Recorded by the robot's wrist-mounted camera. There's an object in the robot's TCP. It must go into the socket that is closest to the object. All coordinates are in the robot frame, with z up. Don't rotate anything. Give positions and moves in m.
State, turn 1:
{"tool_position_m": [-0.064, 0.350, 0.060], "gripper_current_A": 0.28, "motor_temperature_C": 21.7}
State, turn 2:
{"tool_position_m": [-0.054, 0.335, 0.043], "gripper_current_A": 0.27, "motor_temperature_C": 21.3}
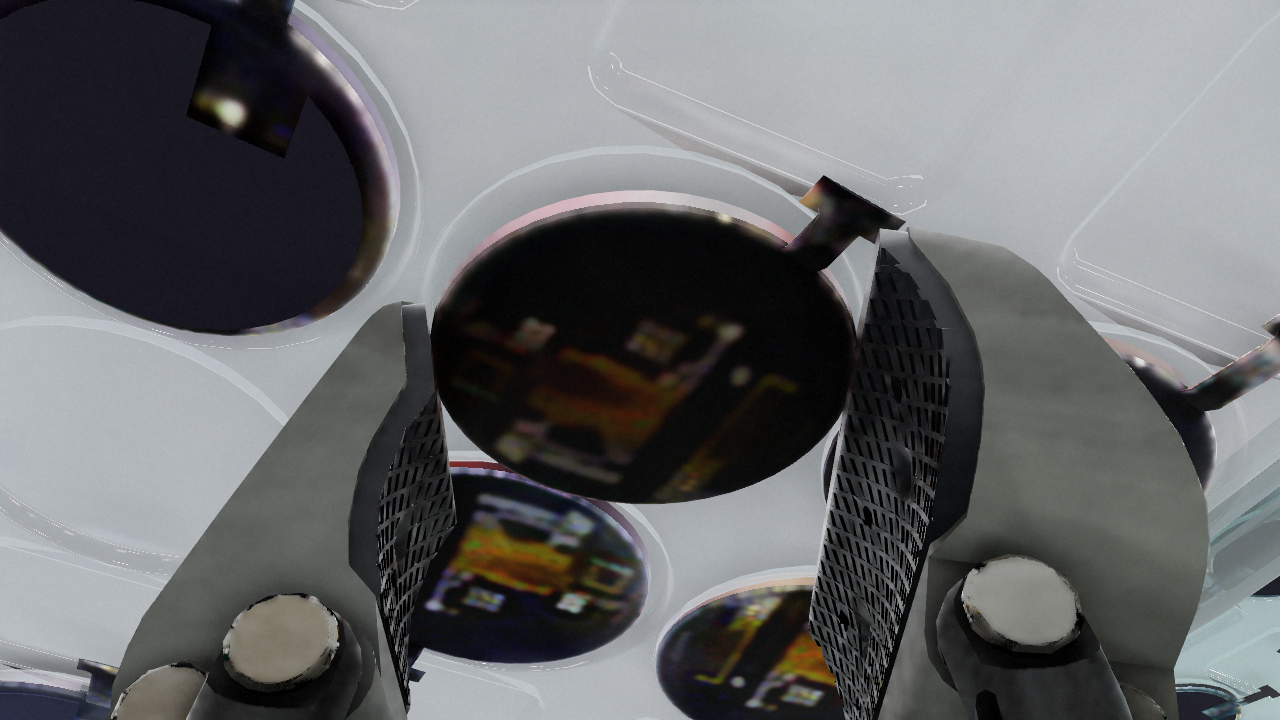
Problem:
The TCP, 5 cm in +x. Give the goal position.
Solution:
[-0.004, 0.335, 0.043]
